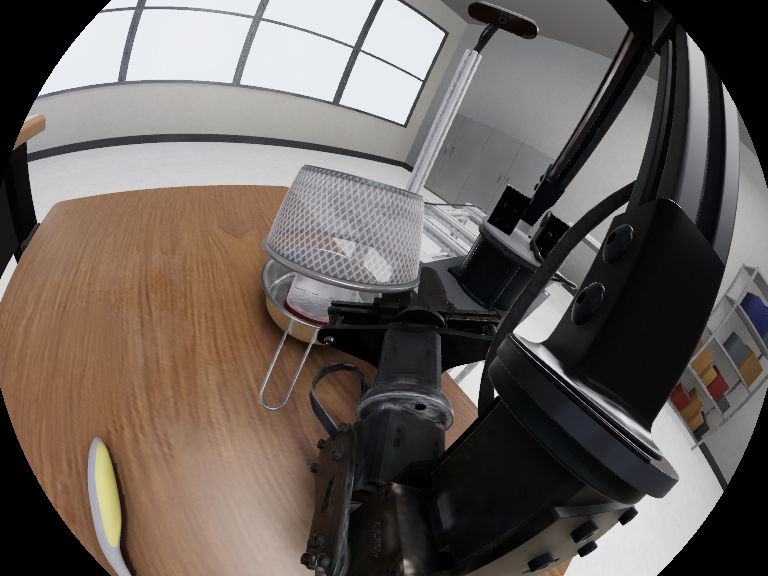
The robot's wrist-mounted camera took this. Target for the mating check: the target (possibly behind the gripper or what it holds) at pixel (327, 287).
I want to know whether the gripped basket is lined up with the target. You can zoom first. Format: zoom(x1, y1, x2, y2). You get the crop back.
zoom(250, 130, 510, 390)
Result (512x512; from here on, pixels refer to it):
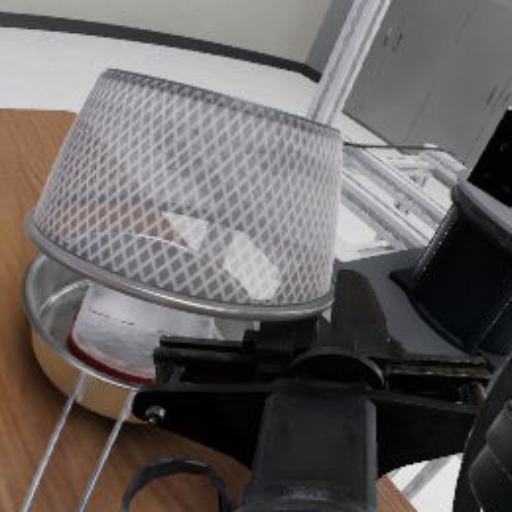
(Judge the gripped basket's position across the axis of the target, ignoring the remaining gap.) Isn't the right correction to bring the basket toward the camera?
No
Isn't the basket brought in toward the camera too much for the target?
Yes
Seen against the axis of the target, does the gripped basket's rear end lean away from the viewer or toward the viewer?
away
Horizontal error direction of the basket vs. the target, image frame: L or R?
R
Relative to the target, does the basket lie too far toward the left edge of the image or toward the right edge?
It lies too far toward the right edge.
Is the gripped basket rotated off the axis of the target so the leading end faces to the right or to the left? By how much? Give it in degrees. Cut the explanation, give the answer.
right, 4°
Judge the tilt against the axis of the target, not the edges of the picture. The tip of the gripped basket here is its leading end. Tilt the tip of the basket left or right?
Left
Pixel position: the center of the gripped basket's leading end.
(182, 251)
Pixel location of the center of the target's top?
(151, 310)
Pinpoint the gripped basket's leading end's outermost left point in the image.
(32, 214)
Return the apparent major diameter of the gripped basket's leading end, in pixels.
317 px
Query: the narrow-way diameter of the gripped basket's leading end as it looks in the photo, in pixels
95 px
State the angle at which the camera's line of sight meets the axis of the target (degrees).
52°
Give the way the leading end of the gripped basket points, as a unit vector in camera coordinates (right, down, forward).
[-0.28, 0.90, 0.34]
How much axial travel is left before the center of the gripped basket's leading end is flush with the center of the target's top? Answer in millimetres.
32.2 mm
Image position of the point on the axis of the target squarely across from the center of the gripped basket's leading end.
(173, 242)
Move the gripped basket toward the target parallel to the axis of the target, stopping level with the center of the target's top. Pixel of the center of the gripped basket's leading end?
(159, 319)
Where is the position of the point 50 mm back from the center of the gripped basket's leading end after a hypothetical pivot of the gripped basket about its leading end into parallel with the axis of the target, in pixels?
(229, 122)
